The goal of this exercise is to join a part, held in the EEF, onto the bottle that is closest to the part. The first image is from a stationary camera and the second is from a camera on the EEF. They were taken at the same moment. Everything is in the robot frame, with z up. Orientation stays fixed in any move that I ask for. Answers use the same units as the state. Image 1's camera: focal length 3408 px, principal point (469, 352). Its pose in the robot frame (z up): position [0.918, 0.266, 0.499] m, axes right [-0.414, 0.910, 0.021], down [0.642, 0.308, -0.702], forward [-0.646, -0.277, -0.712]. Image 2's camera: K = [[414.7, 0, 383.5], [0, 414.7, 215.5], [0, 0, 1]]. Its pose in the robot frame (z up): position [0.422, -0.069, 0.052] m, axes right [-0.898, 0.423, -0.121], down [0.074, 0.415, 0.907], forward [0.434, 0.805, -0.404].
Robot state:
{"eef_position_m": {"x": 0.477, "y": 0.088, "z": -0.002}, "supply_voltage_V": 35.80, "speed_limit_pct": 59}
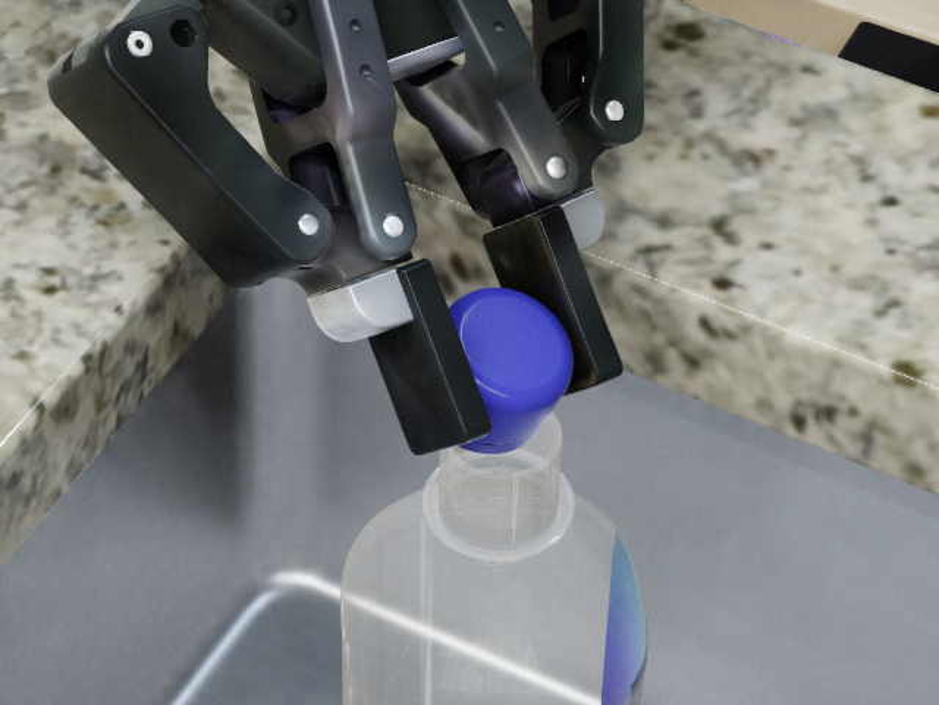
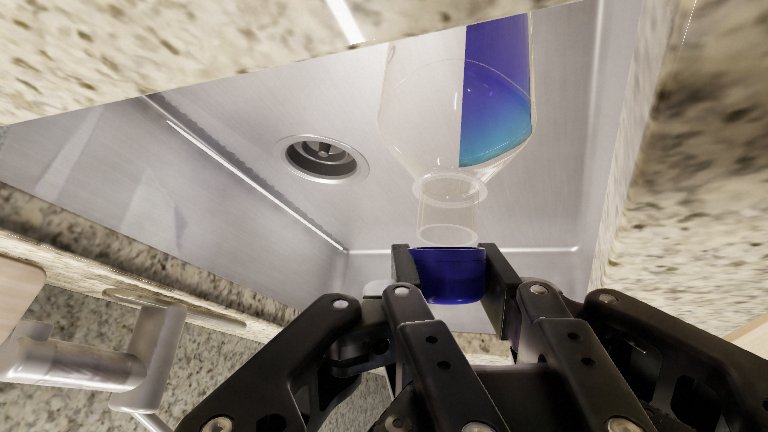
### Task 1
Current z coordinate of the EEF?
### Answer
-0.002 m

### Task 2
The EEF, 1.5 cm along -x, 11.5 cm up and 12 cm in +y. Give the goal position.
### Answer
{"x": 0.462, "y": 0.208, "z": 0.113}
